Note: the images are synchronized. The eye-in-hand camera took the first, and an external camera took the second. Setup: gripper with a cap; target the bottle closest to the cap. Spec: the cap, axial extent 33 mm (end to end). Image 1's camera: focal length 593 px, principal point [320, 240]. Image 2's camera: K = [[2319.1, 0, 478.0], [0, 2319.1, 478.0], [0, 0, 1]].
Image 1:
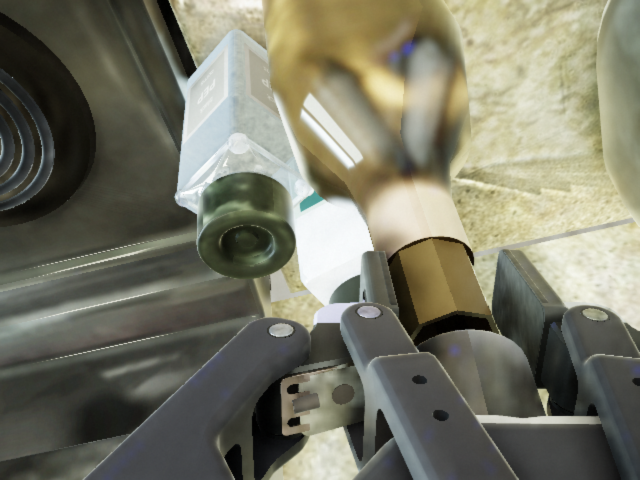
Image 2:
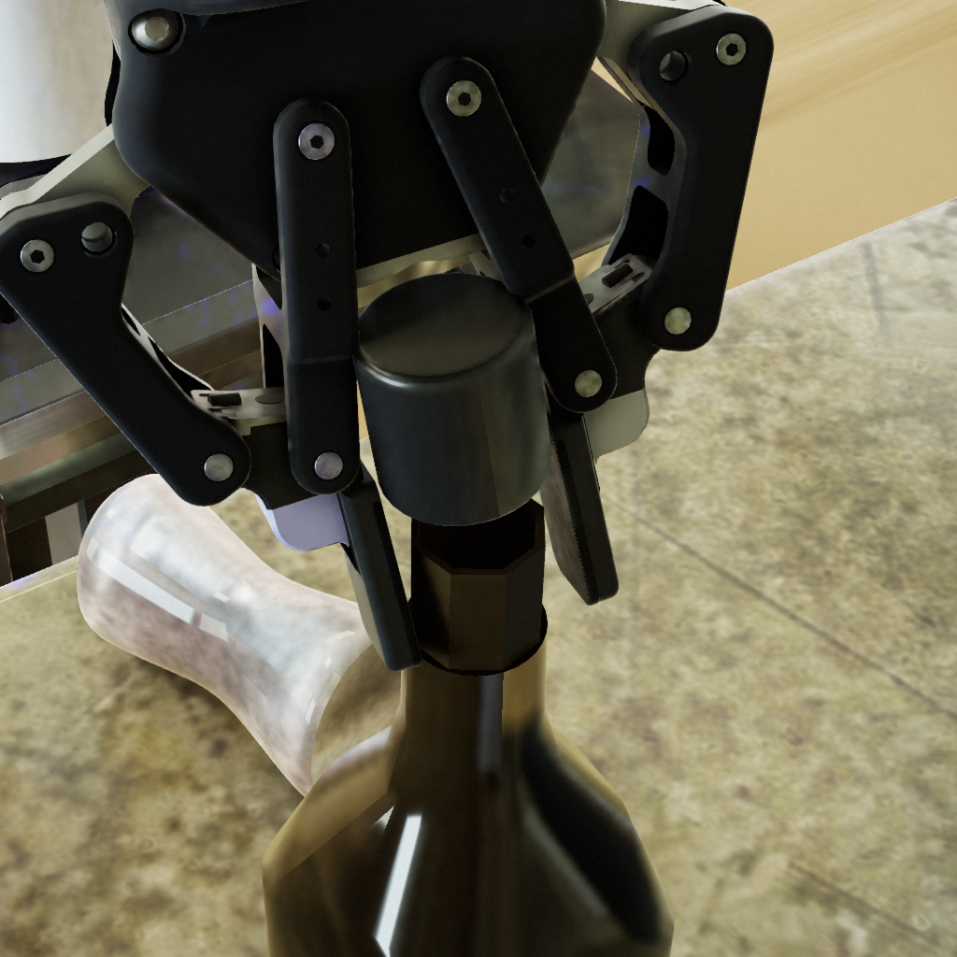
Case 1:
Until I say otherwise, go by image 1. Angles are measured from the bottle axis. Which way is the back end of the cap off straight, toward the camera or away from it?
Toward the camera, by 7°.
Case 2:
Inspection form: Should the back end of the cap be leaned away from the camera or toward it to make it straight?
The back end should be leaned 7° away from the camera.
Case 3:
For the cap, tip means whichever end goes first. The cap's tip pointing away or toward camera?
away
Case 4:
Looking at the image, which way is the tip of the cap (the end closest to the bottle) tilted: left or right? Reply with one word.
right
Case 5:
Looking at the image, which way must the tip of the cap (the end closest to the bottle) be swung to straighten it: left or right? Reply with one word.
left
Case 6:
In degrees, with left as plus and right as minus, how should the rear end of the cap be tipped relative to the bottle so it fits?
-5°
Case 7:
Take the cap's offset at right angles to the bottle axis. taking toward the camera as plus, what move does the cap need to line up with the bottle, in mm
-4 mm
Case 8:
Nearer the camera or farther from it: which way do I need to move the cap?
Farther from it.
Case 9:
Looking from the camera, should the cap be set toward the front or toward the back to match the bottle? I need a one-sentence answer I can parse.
It should be set toward the back.
